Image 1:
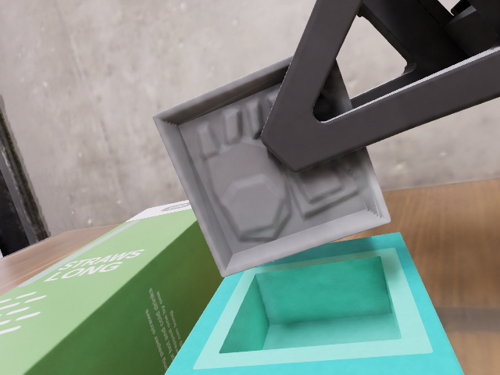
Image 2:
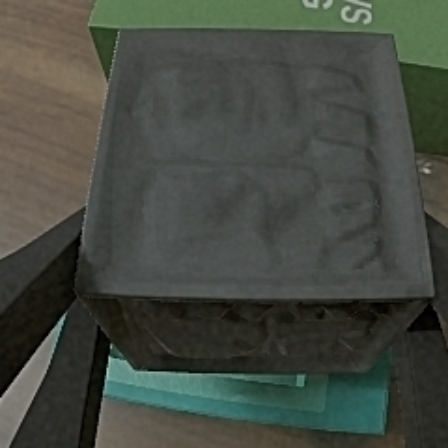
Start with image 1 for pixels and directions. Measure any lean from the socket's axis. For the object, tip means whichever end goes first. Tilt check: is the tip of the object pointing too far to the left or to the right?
right

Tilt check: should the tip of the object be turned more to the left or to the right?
left

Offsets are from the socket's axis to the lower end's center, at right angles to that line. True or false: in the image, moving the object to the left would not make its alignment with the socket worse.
True

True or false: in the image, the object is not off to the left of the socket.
True

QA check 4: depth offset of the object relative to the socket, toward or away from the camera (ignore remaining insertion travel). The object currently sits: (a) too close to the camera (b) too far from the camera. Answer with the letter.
b

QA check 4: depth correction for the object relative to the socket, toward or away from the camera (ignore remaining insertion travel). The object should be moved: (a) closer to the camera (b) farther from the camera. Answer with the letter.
a

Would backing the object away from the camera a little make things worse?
Yes
